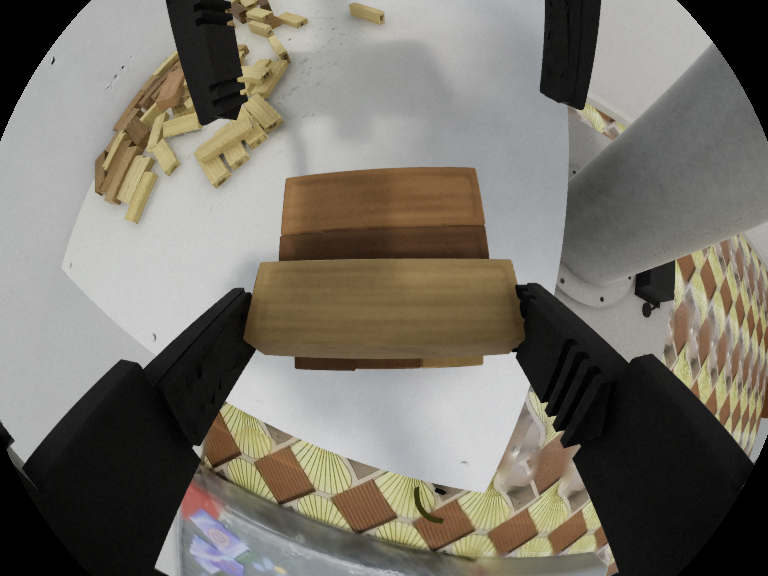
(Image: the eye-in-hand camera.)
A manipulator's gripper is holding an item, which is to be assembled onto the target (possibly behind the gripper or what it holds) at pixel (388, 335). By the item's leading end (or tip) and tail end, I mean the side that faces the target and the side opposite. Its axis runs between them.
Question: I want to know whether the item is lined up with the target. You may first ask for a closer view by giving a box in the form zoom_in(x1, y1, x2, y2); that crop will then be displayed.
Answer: zoom_in(240, 130, 560, 450)
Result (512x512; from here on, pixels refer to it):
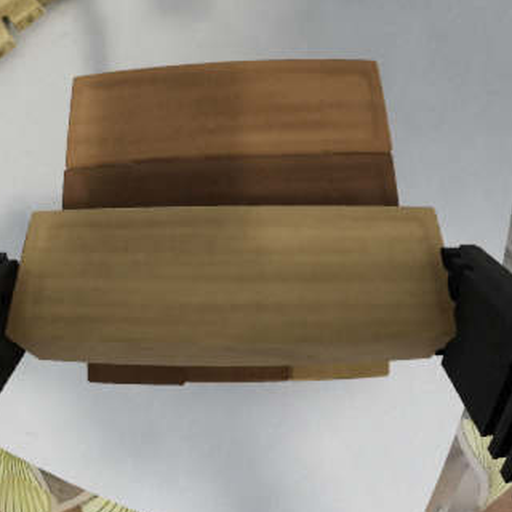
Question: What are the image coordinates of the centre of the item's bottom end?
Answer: (233, 303)
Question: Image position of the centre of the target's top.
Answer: (236, 328)
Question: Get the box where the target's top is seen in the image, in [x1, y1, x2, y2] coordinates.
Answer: [182, 272, 292, 384]
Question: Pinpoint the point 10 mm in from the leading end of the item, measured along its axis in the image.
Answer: (231, 277)
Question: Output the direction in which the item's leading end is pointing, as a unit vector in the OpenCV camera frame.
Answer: [0.03, 0.48, 0.88]
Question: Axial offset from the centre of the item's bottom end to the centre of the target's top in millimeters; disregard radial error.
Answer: Unclear from nearly end-on: probably 16 to 27 mm. A look from the side would settle it.
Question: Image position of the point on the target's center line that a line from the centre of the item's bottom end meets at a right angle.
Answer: (234, 330)
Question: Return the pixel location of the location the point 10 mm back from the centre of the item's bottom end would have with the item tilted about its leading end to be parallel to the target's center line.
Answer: (231, 300)
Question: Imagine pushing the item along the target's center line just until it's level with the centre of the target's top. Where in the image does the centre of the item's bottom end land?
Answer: (235, 307)
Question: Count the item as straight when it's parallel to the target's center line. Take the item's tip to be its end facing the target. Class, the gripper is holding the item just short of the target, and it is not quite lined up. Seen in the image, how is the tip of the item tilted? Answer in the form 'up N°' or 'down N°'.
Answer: down 20°
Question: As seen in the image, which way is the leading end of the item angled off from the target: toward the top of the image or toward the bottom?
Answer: bottom
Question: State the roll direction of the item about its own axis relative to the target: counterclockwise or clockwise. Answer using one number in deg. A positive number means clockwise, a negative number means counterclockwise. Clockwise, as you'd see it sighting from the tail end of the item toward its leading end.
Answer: 1
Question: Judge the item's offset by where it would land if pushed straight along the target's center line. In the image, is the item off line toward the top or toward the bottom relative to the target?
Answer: Toward the top
